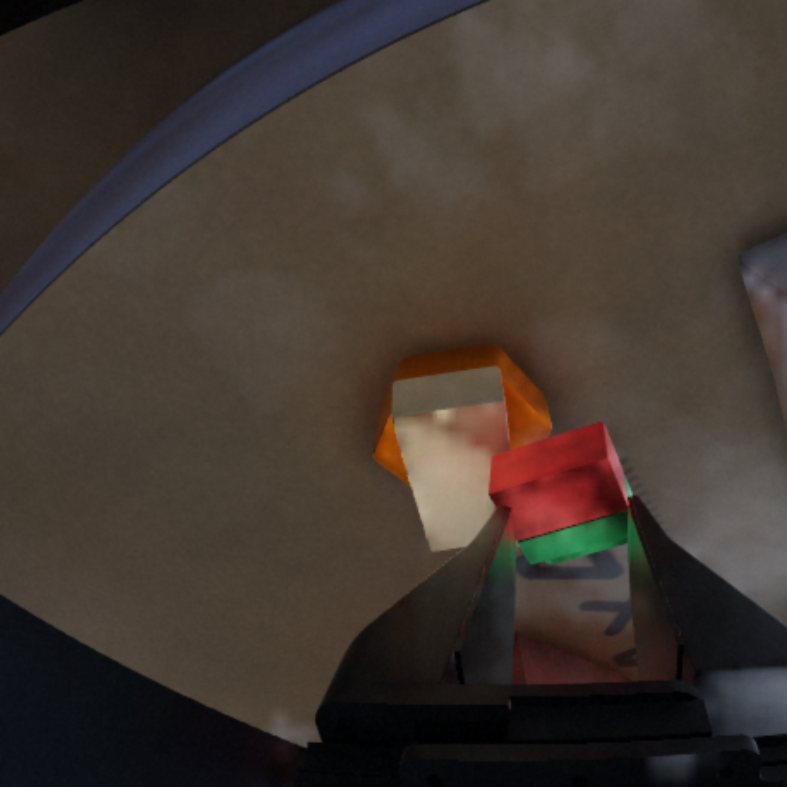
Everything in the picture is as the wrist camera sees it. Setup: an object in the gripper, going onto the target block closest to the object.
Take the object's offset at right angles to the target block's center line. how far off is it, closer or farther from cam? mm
closer, 2.2 mm
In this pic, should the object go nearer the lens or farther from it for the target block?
Farther
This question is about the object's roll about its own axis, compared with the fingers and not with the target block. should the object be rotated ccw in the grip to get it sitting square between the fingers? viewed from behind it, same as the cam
no
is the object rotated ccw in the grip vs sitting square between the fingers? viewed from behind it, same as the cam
yes
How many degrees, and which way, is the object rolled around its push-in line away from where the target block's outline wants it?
18° counterclockwise.
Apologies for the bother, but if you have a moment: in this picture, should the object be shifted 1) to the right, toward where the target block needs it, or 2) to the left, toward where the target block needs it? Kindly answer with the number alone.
2
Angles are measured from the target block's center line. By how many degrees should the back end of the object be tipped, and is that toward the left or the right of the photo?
8°, toward the right.
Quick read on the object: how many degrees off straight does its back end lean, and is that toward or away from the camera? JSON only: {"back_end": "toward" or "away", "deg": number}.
{"back_end": "toward", "deg": 10}
